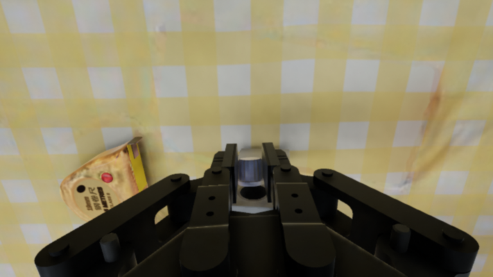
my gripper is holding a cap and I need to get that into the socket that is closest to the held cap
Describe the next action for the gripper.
Tilt the cap's back end 16.8° toward the camera, pivoting on its leading end. Move the cap 1.5 mm right. Then guide it straight in.
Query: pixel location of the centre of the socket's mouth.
(253, 191)
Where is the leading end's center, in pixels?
(251, 183)
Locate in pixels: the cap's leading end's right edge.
(264, 182)
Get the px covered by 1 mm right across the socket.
1.5
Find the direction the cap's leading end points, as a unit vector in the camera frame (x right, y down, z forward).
[0.04, 1.00, 0.05]
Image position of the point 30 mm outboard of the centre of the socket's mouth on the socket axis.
(252, 150)
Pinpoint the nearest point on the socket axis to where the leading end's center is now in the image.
(253, 183)
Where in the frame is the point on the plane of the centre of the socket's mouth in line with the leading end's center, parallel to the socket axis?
(251, 191)
